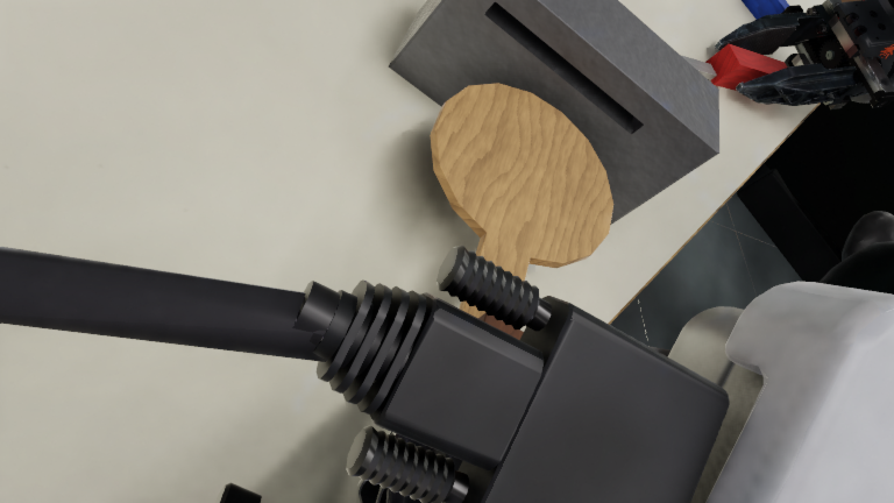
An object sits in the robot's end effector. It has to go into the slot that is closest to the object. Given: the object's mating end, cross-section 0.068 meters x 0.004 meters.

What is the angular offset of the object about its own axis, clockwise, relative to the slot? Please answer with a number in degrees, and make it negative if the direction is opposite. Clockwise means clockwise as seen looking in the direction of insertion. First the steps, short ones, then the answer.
Across its leading end, its midline runs from (519, 90) to (567, 120)
Matched to the slot, that would run from (521, 88) to (565, 122)
So it's rolled about 6° counterclockwise
Answer: -6
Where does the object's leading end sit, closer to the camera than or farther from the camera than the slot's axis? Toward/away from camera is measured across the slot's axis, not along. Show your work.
Leading end at (543, 105), slot at (566, 71)
Gap along the axis ≈ 7.8 mm
Pushed straight in, it lands at (547, 93)
Its miss has a component of 25.6 px farther from the camera
Scale that way ≈ 2.39 px/mm
Offset = 25.6 / 2.39 = 10.7 mm
Answer: farther
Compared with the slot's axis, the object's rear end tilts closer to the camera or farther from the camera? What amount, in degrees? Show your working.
If it were straight, the object would be seen about 36° from end-on
It's seen about 40° from end-on
Its rear end leans 40 - 36 = 4° farther from the camera, so its leading end points closer to the camera
Answer: farther, 4 degrees
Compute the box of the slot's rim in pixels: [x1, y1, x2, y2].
[483, 1, 644, 134]
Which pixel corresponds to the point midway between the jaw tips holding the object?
(473, 389)
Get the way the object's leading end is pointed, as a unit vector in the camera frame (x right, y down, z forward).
[0.25, -0.76, 0.60]
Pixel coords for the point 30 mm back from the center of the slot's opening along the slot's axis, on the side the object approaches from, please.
(554, 121)
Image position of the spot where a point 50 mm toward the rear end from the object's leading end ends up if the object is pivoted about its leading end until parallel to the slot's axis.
(519, 198)
